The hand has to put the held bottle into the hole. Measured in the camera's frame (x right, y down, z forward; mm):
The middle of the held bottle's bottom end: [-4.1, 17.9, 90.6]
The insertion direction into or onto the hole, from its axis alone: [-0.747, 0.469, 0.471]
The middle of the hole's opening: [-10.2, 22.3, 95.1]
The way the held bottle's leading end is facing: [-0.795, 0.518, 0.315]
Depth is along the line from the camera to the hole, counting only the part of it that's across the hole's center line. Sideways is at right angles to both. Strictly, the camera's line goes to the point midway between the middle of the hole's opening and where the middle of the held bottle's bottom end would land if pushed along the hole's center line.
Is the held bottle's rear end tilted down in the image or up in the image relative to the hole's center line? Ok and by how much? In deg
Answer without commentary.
Up, 3°
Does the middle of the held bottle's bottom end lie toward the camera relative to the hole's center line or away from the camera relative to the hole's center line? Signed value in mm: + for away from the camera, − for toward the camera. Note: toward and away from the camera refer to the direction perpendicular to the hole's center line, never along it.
-0.5
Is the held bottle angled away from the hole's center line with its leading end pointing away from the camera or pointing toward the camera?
Toward
